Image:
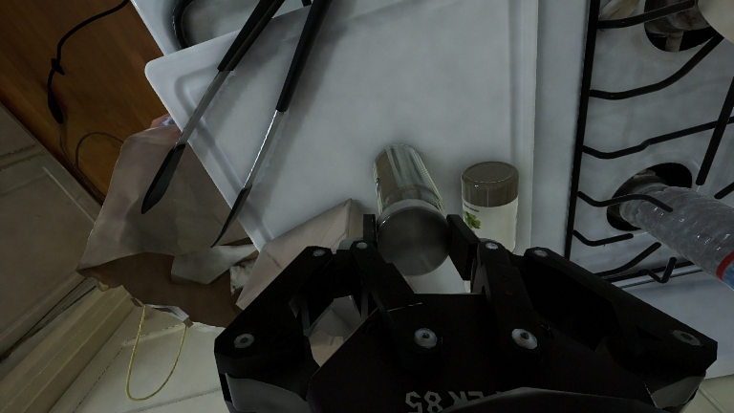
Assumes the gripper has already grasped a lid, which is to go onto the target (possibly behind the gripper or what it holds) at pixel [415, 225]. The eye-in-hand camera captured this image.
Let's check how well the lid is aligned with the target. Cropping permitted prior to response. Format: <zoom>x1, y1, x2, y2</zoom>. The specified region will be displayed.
<zoom>330, 140, 480, 290</zoom>
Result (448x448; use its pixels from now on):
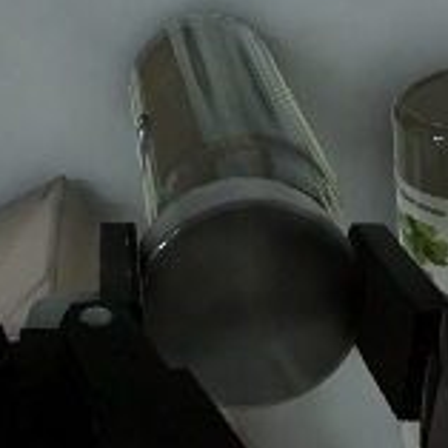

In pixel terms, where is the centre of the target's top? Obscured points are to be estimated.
[256, 255]

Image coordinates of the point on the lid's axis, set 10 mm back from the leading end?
[248, 303]

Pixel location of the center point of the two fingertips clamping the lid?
[237, 264]

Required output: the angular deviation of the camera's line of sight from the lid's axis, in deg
26

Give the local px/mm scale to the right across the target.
4.8

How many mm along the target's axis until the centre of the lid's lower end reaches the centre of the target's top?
7.2 mm

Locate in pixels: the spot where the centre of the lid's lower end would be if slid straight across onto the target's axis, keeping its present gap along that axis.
[263, 275]

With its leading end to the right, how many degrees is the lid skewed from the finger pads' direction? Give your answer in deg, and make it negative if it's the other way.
0

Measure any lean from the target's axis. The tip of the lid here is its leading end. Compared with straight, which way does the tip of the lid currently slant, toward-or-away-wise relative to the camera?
Away from the camera

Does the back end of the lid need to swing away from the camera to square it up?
Yes

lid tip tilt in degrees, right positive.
-3

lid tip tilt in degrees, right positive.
-3
